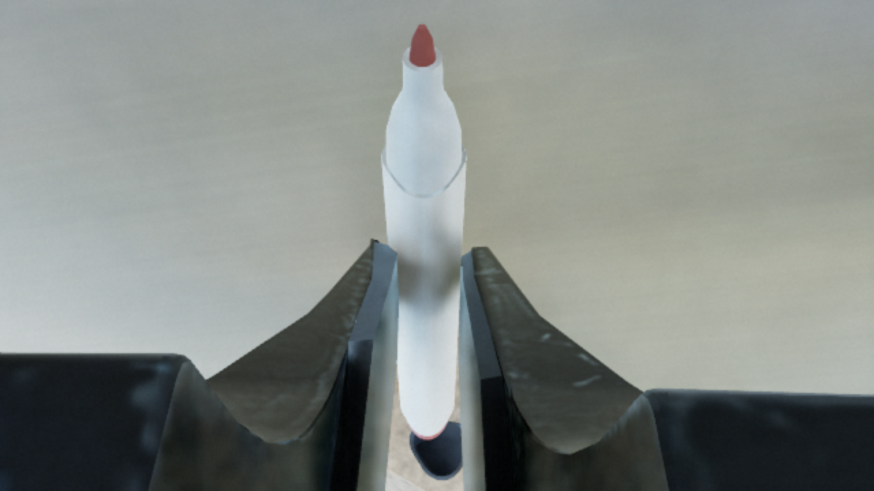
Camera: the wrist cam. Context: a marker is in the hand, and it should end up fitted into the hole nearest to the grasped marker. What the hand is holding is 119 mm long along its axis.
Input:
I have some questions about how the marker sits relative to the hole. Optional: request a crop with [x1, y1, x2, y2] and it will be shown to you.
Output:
[320, 241, 570, 491]
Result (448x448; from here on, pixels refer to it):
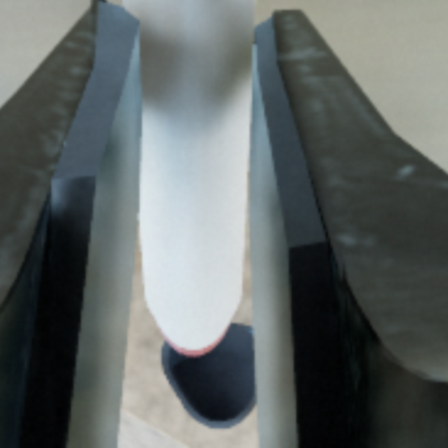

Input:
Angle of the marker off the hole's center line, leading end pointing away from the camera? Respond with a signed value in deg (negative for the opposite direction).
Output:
0

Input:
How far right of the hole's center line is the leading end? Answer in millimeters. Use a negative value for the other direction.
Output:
-4

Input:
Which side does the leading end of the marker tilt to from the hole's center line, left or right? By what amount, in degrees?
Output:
right, 3 degrees

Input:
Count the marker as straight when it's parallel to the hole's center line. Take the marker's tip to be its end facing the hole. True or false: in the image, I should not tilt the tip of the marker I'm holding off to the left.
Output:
False

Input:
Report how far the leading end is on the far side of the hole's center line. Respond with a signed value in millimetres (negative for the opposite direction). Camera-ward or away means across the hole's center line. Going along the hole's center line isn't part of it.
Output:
-6
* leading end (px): (193, 319)
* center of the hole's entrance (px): (218, 369)
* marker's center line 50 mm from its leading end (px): (191, 129)
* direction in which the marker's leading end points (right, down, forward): [0.00, 0.56, 0.83]
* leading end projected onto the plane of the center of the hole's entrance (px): (183, 403)
